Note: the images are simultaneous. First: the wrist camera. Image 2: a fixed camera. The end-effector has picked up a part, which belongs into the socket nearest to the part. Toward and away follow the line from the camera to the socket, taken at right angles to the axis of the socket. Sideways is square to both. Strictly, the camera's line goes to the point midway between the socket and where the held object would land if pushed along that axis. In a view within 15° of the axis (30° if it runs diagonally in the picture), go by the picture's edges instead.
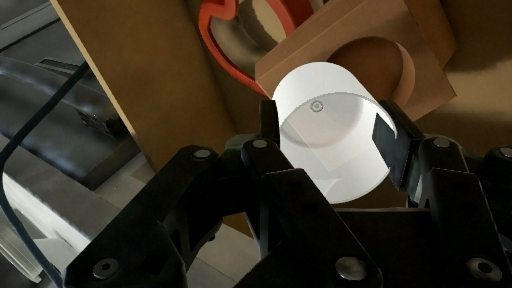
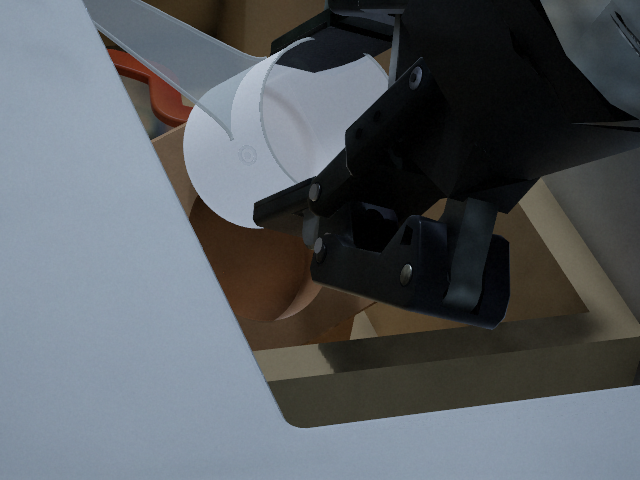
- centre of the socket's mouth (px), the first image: [365, 85]
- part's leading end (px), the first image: [316, 105]
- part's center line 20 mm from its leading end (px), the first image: [323, 122]
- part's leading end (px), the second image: [246, 155]
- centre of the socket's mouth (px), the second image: [260, 241]
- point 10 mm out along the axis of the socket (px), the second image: [275, 235]
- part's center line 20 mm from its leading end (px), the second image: [281, 140]
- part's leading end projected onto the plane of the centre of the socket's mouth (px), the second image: [240, 158]
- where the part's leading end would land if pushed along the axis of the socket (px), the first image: [315, 102]

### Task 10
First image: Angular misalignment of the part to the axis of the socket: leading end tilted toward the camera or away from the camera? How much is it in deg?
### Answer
3° away

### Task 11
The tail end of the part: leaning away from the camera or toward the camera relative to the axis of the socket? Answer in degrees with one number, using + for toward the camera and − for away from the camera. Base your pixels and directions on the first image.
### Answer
3
